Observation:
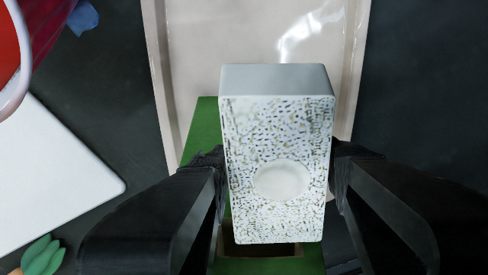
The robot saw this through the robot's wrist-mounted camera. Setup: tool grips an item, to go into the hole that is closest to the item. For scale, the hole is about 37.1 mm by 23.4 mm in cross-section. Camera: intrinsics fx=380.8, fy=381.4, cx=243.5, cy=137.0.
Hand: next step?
Swing the item's back end 4° further from the camera, pivoting on its leading end. Shift the item 0.008 m to the left and 0.004 m further from the camera. Then slide it straight in.

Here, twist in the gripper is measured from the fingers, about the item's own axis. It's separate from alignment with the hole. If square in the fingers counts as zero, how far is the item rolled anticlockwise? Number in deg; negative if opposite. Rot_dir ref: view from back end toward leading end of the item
-1

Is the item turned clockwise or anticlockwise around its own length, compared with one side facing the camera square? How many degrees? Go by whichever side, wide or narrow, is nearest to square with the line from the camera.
3° anticlockwise

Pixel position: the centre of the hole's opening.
x=258, y=236

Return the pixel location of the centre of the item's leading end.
x=276, y=222

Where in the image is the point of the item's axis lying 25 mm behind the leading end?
x=276, y=182

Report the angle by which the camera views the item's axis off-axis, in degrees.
39

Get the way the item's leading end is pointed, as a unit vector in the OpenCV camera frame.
[0.06, 0.79, 0.62]

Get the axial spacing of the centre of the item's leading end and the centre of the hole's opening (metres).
0.013

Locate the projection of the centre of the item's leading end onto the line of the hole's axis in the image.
x=257, y=216

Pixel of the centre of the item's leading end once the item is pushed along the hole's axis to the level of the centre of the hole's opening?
x=276, y=243

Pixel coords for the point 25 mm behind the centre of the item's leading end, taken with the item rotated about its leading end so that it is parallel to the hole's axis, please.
x=277, y=179
